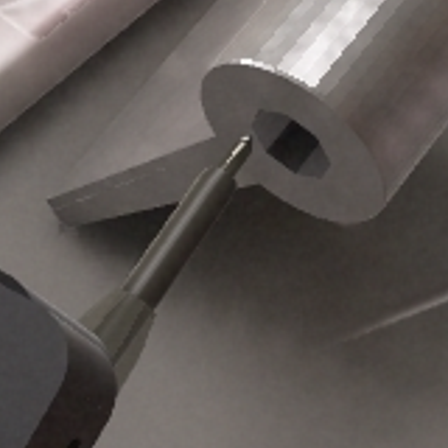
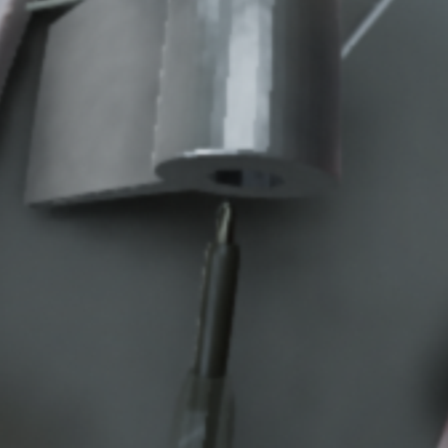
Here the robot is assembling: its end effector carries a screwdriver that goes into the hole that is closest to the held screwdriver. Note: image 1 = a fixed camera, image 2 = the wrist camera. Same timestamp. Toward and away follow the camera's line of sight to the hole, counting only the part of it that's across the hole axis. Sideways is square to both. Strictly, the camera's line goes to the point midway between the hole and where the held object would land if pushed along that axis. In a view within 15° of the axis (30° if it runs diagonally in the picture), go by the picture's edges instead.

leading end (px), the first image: (254, 130)
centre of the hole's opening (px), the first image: (290, 144)
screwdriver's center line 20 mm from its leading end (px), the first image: (175, 244)
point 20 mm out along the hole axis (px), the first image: (210, 243)
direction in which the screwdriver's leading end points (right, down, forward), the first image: [0.54, -0.77, 0.35]
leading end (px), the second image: (229, 193)
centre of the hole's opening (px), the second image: (245, 179)
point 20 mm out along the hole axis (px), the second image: (237, 296)
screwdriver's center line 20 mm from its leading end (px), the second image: (216, 315)
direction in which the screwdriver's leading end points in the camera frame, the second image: [0.10, -0.97, -0.24]
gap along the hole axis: 3.7 mm
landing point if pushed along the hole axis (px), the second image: (231, 170)
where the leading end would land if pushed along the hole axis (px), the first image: (269, 112)

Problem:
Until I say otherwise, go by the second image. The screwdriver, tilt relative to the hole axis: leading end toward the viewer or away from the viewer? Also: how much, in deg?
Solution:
11° toward

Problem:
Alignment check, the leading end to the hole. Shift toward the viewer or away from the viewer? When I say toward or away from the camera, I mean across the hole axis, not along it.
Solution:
away

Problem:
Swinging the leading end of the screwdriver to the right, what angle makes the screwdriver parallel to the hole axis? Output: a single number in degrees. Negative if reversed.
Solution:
-2

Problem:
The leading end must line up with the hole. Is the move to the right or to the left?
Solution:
right

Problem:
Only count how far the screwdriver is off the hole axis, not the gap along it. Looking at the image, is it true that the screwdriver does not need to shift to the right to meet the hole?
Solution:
No

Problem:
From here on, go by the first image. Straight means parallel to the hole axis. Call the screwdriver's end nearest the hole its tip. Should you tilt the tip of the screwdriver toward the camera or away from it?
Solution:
away

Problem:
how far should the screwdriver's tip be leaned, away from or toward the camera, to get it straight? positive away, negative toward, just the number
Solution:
+10°
